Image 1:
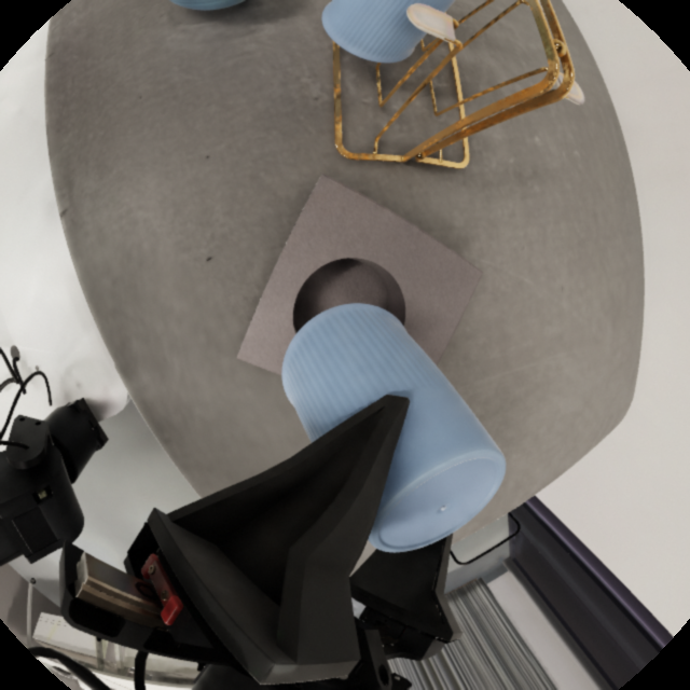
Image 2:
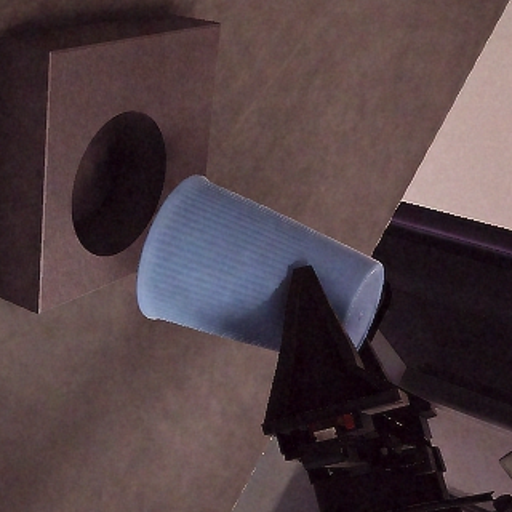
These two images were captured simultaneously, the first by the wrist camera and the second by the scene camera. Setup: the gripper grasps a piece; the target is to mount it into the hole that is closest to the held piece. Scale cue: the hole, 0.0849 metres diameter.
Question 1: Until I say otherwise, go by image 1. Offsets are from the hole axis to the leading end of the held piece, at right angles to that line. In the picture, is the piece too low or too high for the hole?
It's too low in the picture.

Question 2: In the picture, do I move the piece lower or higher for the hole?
Move it higher in the picture.

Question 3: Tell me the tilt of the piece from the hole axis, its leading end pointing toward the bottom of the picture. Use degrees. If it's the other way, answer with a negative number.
-7

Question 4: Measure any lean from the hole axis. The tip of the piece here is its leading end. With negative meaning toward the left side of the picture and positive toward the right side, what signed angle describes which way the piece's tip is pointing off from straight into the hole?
-4°

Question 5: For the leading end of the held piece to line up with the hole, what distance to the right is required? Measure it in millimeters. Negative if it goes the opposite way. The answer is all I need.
+11

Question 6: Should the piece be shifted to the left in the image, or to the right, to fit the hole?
It should be shifted to the right.
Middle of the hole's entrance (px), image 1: (351, 316)
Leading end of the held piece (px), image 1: (350, 368)
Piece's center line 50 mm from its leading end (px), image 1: (381, 416)
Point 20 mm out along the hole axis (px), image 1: (359, 322)
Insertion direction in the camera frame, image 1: [-0.22, -0.28, 0.93]
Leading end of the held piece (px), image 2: (175, 247)
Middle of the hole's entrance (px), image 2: (120, 184)
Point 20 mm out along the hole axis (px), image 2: (148, 193)
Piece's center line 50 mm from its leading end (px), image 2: (257, 277)
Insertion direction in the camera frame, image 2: [-0.73, -0.28, 0.62]
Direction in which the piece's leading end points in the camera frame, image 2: [-0.81, -0.33, 0.49]
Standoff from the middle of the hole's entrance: 40 mm
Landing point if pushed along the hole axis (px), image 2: (118, 227)
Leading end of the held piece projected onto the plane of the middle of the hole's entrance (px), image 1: (337, 349)

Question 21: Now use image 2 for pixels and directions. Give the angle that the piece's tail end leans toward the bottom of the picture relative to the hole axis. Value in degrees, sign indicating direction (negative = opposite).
+2

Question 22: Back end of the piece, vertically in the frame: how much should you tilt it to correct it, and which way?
2°, up

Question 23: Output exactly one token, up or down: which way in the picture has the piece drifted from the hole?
down

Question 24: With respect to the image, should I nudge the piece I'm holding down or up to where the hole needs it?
up
